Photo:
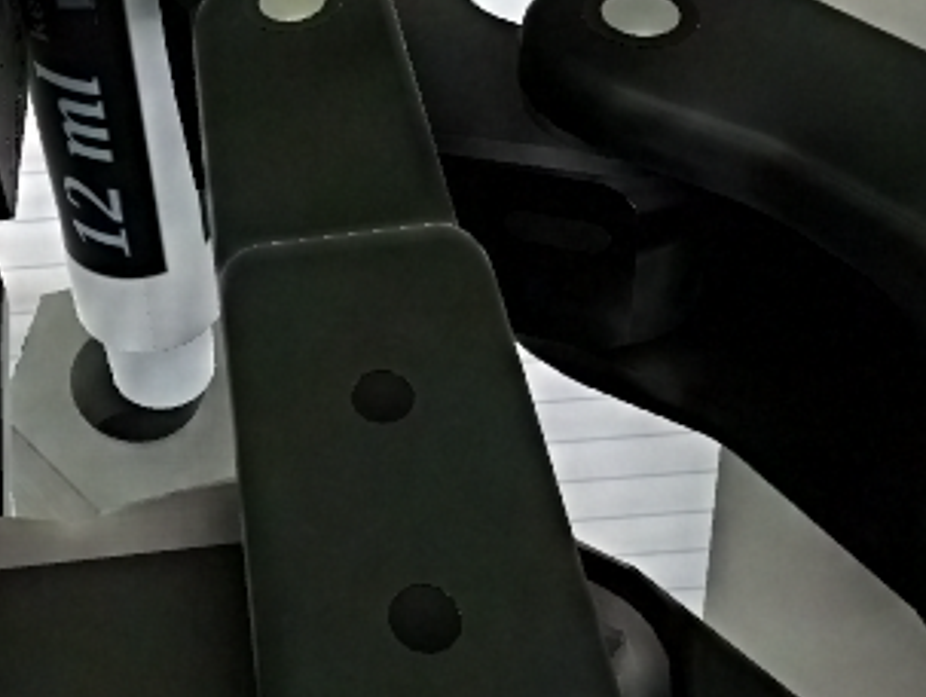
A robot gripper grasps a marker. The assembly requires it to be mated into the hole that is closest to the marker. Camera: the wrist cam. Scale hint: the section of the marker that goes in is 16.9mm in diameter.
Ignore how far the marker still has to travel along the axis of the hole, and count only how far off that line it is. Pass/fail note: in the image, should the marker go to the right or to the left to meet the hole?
To the left

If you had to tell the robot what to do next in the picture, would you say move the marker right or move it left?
I'd say move it left.

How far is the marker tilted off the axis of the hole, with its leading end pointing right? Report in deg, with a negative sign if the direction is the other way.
7

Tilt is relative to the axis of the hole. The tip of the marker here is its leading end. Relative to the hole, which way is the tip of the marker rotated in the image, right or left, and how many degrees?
Right, 7 degrees

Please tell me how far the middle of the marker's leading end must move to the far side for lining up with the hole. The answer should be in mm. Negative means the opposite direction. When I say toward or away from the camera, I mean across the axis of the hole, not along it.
9.5

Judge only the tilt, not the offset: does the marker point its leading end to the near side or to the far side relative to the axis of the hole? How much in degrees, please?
11° to the near side

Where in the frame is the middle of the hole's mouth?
(137, 379)

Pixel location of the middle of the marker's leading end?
(163, 367)

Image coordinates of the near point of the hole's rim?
(136, 442)

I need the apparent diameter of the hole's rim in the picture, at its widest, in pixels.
135

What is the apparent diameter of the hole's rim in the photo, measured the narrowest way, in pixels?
121

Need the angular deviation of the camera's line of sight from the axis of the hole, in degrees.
28

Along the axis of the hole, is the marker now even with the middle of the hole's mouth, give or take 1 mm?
no

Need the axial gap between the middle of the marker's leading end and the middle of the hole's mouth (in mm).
20.8

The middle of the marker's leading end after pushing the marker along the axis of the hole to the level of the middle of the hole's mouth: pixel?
(161, 446)

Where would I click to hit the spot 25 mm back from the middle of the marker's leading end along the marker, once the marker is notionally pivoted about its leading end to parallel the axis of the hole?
(166, 248)

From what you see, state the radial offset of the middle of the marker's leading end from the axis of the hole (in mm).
10.0
